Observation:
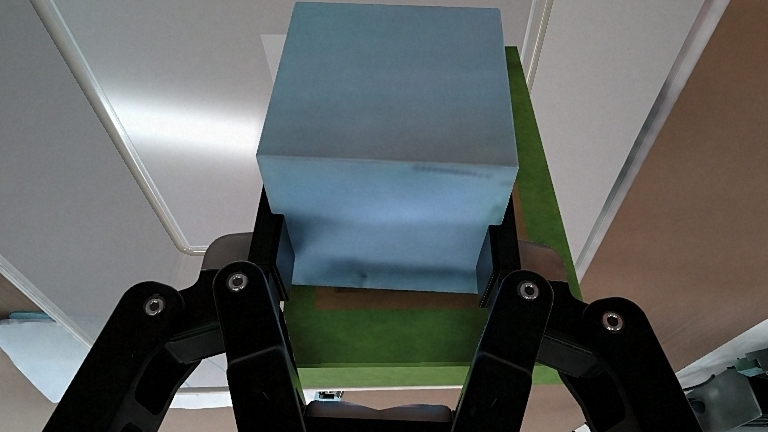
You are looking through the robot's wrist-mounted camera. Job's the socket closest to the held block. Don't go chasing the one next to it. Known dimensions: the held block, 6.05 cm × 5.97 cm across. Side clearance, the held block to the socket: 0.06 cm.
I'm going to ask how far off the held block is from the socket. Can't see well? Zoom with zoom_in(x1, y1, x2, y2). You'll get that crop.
zoom_in(120, 12, 540, 432)
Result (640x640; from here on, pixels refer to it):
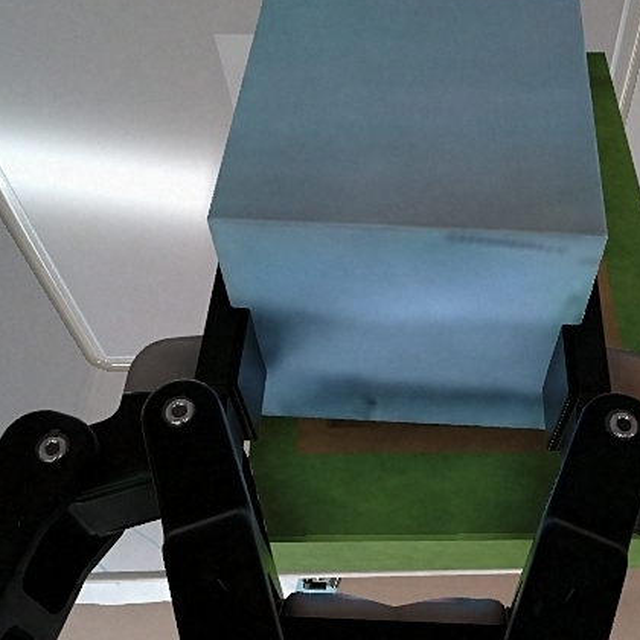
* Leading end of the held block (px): [411, 305]
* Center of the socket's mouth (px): [460, 310]
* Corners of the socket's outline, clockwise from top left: [336, 215], [572, 214], [611, 425], [326, 427]
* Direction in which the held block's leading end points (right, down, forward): [0.00, 0.58, 0.81]
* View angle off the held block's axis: 36.0 deg
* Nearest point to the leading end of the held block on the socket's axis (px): [462, 295]
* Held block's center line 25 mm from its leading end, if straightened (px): [412, 231]
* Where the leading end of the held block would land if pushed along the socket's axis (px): [410, 320]
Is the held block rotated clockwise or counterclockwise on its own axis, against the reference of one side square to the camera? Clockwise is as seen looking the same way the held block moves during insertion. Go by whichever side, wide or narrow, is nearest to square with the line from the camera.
Clockwise
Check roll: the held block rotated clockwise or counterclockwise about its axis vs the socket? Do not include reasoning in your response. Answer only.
Clockwise
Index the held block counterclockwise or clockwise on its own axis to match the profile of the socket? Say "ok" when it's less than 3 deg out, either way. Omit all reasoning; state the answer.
Counterclockwise
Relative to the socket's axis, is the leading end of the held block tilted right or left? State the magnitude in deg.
Right, 0.1 deg
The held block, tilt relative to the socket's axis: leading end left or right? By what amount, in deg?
Right, 0.1 deg
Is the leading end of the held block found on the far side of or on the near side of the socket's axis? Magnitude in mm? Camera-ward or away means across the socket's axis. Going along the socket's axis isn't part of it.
Near side, 3.8 mm
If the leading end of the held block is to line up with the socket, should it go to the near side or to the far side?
Far side
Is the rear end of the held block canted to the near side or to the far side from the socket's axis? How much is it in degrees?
Near side, 1.1 deg
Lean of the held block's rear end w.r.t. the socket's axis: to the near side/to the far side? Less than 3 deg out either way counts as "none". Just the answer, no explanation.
none
